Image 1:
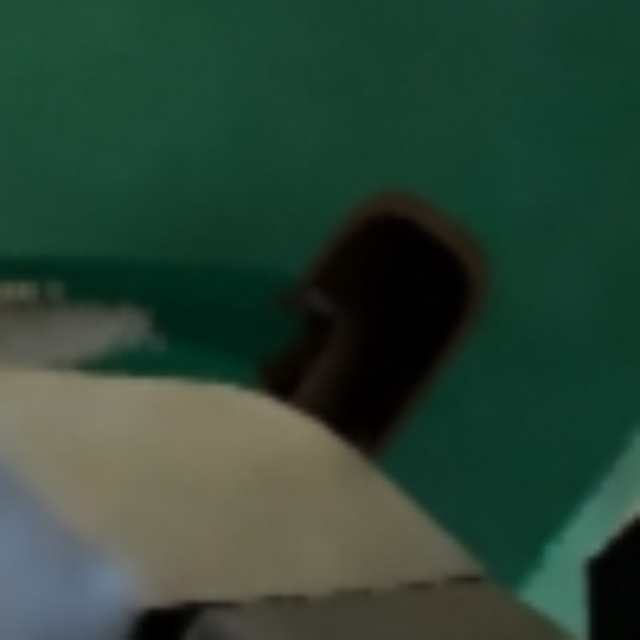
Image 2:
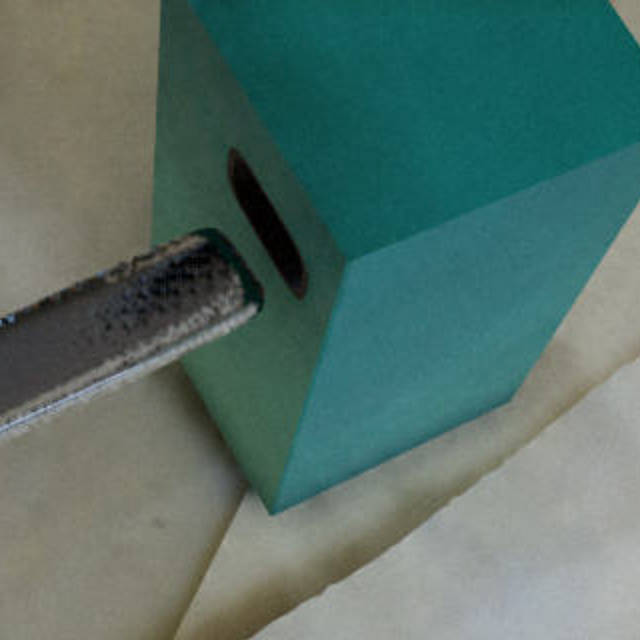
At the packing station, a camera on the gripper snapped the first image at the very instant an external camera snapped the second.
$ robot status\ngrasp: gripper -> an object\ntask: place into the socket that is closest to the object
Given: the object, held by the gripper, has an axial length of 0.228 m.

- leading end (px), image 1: (267, 377)
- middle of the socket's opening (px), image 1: (347, 355)
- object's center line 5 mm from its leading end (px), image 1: (237, 378)
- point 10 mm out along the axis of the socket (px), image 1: (294, 344)
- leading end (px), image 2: (245, 265)
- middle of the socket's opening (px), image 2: (266, 224)
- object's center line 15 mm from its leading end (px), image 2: (148, 311)
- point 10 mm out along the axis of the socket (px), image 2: (200, 250)
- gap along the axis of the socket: 4.9 mm
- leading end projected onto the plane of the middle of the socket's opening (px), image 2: (277, 252)
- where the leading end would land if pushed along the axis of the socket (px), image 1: (294, 382)
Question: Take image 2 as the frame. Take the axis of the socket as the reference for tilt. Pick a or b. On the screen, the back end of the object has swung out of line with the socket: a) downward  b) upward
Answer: a
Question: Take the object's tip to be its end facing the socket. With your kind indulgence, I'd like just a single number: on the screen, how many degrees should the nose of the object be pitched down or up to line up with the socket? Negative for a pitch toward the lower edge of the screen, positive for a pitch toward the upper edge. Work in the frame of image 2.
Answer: -3°
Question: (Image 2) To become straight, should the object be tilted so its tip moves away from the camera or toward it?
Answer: It should be tilted so its tip moves toward the camera.
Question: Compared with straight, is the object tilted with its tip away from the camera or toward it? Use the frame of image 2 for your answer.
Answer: It's tilted with its tip away from the camera.
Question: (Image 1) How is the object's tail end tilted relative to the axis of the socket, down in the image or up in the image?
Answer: down
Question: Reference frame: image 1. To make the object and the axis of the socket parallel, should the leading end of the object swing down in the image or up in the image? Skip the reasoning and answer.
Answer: down
